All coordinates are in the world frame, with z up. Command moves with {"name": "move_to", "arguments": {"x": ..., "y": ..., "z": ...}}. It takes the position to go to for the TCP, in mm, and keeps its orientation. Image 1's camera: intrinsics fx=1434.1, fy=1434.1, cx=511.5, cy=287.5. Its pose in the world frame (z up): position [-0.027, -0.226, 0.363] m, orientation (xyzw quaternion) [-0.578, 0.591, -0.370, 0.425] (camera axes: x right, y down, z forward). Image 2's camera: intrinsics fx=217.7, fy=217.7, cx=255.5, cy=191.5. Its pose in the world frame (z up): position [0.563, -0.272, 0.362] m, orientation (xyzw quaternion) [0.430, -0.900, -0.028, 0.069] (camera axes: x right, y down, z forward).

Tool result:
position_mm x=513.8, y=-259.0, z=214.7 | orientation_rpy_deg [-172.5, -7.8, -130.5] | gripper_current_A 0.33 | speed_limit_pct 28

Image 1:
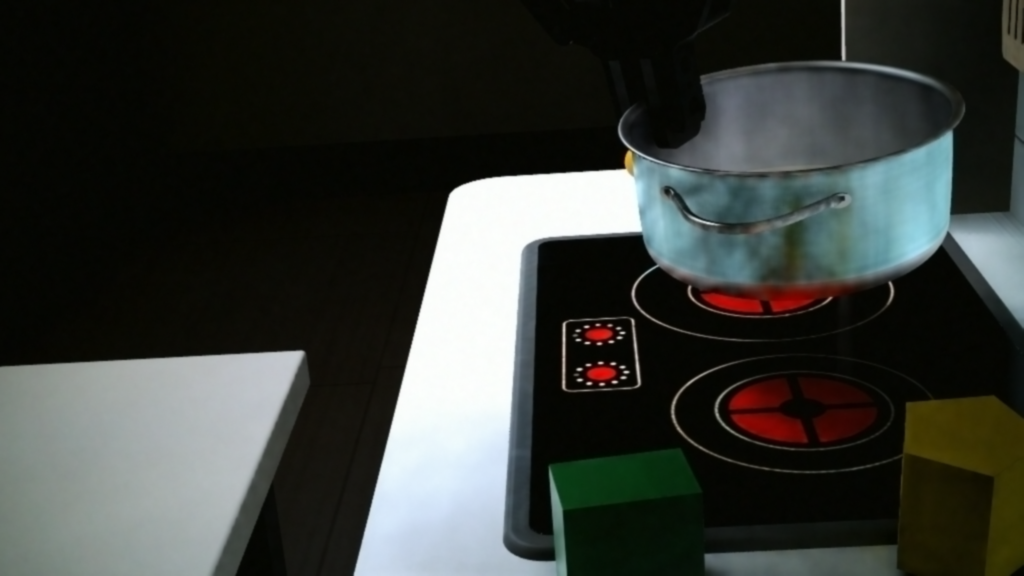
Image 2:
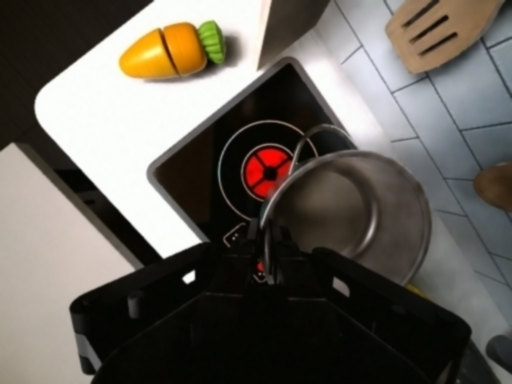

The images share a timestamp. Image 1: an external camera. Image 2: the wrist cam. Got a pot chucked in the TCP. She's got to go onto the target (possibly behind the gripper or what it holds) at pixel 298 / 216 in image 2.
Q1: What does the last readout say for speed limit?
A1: 28%
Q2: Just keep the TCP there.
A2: {"name": "move_to", "arguments": {"x": 513.8, "y": -259.0, "z": 214.7}}
